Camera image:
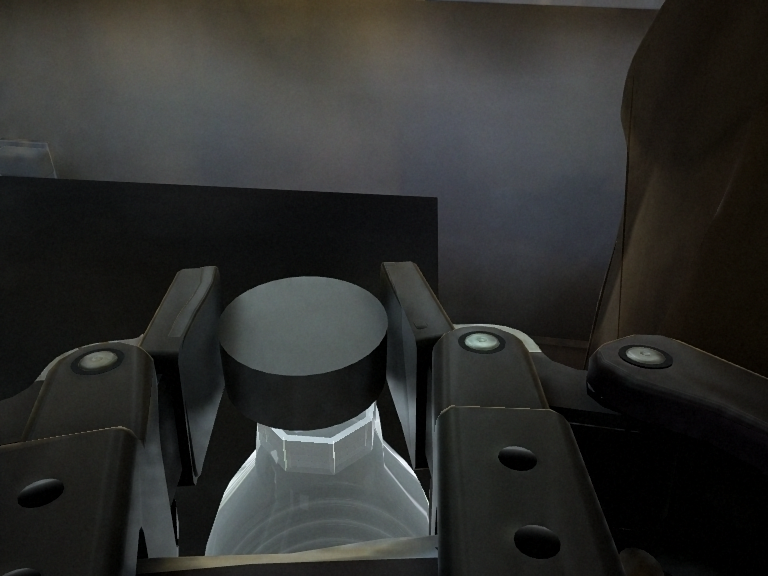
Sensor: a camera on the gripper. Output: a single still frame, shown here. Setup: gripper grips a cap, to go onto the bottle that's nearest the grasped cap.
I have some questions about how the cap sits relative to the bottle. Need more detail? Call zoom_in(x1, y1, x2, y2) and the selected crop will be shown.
zoom_in(150, 316, 410, 576)
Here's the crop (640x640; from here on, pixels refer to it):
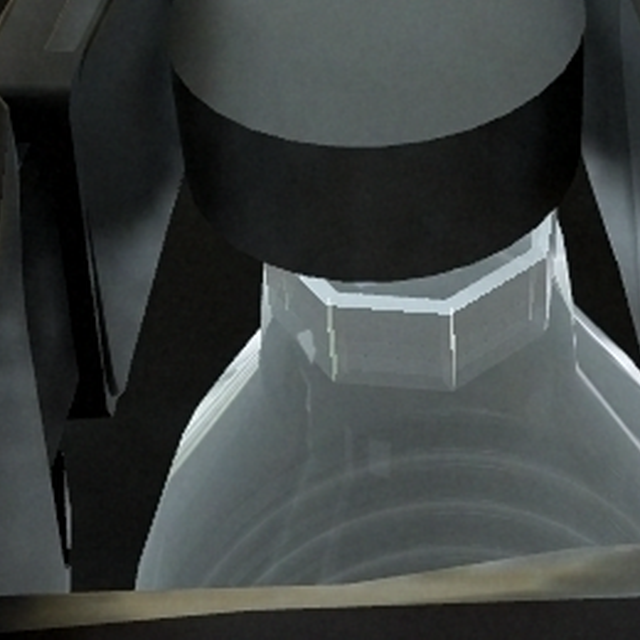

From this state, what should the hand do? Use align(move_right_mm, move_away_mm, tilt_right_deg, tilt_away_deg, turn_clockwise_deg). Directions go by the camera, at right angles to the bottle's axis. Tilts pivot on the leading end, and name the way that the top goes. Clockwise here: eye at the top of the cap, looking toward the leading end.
align(1.8, 4.5, 0, -1, 0)
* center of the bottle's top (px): [413, 204]
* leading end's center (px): [385, 140]
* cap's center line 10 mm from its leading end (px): [379, 33]
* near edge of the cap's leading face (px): [392, 282]
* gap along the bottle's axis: 11.0 mm
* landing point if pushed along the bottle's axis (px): [392, 245]
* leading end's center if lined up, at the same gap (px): [407, 100]
